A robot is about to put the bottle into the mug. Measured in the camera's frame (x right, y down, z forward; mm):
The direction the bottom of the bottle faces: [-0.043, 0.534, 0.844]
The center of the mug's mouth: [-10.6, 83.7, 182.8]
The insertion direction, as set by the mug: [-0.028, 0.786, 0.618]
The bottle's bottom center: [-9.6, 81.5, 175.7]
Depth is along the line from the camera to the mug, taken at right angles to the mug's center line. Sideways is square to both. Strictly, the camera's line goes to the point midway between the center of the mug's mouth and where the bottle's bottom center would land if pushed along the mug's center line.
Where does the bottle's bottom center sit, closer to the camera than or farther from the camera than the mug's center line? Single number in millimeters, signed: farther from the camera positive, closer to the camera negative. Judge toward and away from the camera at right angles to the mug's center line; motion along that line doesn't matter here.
-4
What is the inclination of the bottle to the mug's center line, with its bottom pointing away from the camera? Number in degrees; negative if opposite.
+20
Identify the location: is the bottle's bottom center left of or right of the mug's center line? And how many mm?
right, 1 mm
